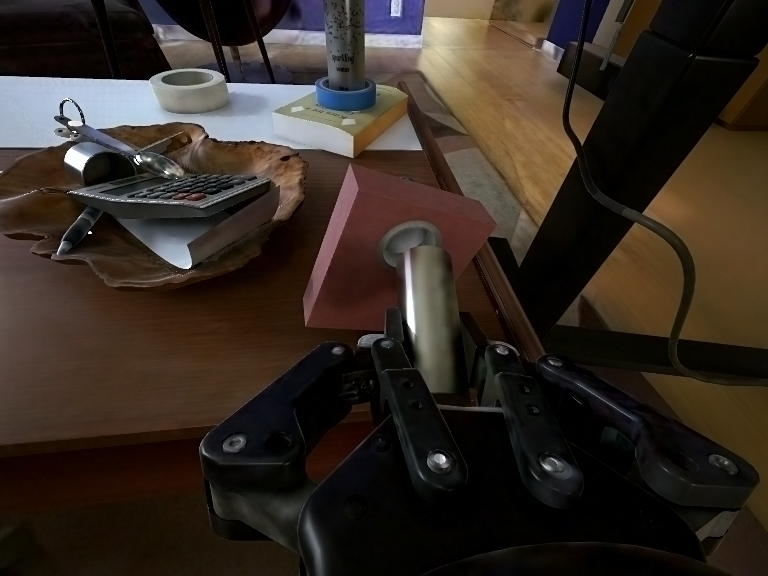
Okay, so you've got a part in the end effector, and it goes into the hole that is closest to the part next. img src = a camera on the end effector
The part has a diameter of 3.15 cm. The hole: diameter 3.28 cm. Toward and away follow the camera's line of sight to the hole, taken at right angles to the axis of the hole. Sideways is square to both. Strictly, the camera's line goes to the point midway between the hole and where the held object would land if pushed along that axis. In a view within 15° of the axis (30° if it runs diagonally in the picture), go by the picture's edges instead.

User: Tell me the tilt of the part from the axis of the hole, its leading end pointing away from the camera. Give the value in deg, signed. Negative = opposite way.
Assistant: -3

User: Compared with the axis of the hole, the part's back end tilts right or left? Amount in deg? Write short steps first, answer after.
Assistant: Leading end at [423, 263]
50 mm back along its center line: [429, 344]
If it were straight, that would be at [456, 335]
The difference has a component of 27.8 px left
At about 2.09 px/mm, that's 27.8 / 2.09 = 13.3 mm
Its back end leans asin(13.3 / 50) = 15° that way, so its leading end points right
So: Left, 15 degrees
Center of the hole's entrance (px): [409, 248]
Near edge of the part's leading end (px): [416, 246]
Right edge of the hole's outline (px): [434, 237]
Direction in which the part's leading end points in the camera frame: [0.01, -0.84, 0.55]
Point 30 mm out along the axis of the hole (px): [424, 284]
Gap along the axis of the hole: 15.3 mm
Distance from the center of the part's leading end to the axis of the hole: 4.1 mm
